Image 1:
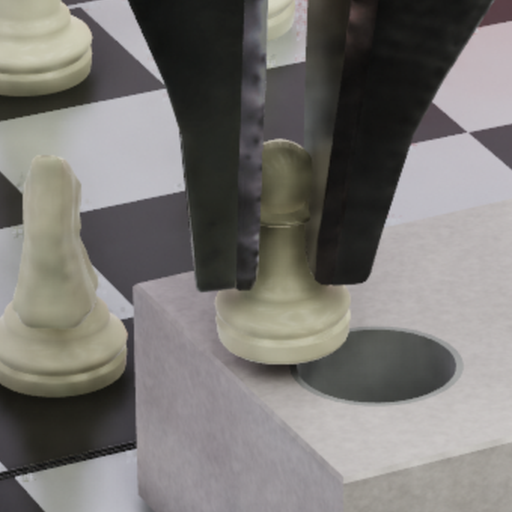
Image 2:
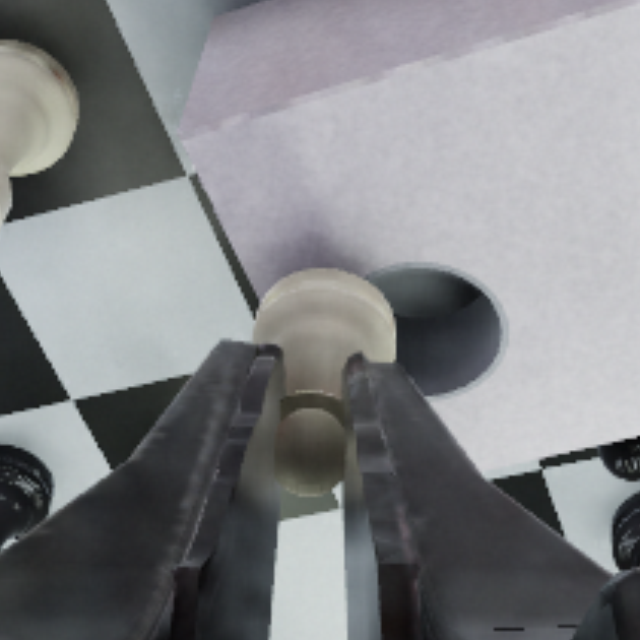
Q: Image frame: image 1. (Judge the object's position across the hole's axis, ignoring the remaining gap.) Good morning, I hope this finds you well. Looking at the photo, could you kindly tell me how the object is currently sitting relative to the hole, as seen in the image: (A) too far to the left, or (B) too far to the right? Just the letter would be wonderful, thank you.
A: A

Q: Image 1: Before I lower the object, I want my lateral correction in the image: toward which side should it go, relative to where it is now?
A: The right.

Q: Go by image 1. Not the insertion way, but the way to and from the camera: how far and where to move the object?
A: 2.5 mm closer to the camera
